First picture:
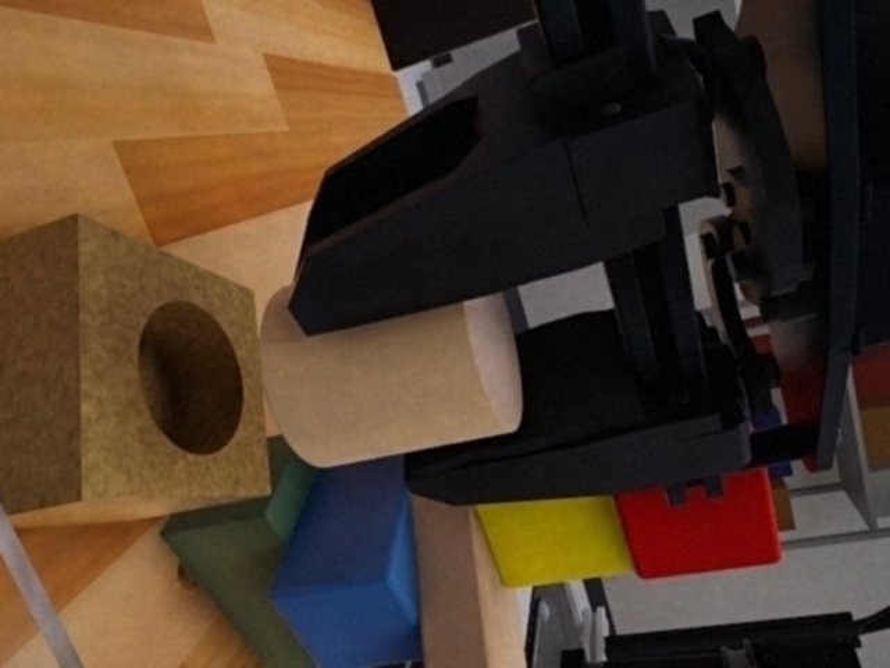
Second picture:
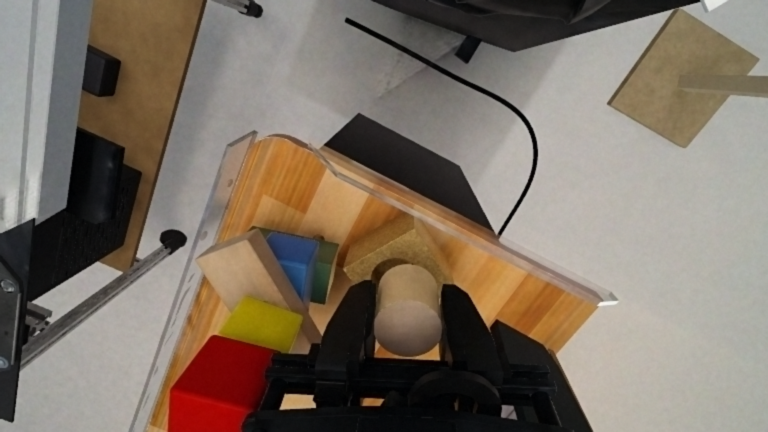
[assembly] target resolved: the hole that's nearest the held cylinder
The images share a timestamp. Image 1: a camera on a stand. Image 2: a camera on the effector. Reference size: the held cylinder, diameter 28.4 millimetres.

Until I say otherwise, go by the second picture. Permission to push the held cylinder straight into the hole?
Not yet. Move the held cylinder 6.3 mm left and 14.1 mm away from the camera. Then guide it straight in.
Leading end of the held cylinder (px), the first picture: (310, 375)
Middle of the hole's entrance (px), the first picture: (195, 376)
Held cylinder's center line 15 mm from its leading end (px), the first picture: (399, 354)
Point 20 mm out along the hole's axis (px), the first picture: (288, 353)
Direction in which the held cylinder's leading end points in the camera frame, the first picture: [-0.94, 0.22, 0.28]
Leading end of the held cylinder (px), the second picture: (407, 289)
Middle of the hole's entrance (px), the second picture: (395, 280)
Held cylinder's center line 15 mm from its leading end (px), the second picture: (407, 308)
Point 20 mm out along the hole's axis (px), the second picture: (395, 300)
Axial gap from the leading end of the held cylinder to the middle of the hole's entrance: 31.2 mm
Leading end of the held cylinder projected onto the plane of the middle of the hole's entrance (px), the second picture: (407, 259)
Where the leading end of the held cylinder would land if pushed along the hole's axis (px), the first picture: (147, 414)
